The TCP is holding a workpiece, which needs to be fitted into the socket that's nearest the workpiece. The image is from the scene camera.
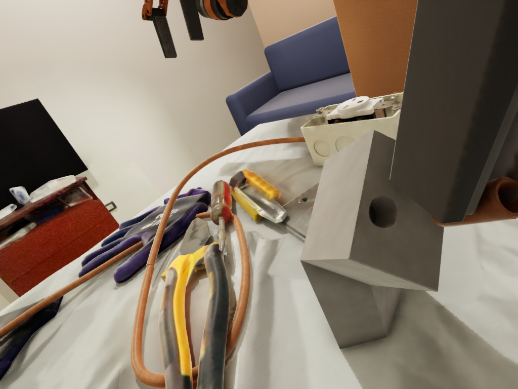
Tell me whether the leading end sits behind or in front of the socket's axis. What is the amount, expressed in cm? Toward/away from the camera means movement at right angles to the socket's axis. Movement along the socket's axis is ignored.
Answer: In front, 0.15 cm
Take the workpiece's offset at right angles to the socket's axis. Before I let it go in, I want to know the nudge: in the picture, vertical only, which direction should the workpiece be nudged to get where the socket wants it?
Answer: Up
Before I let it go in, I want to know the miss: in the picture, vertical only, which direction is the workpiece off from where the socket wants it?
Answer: Down
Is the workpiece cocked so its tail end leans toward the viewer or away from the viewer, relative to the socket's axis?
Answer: Toward
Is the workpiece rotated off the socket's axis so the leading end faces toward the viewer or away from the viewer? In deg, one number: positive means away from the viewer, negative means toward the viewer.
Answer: +7
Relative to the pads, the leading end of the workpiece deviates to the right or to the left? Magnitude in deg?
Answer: Left, 5°
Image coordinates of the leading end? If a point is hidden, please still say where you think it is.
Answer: [441, 210]
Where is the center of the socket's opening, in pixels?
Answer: [382, 211]
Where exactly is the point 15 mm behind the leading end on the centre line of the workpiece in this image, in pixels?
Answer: [498, 199]
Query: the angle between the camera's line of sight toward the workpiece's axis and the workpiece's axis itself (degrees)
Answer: 43°
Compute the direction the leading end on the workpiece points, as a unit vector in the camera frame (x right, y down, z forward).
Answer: [-0.17, 0.21, 0.96]
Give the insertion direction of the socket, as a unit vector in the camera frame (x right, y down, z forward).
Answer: [-0.29, 0.22, 0.93]
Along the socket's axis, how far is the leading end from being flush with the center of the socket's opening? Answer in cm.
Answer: 2.20 cm
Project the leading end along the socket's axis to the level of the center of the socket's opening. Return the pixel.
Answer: [382, 222]
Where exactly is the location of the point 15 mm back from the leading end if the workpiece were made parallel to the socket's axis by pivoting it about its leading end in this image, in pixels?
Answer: [505, 198]
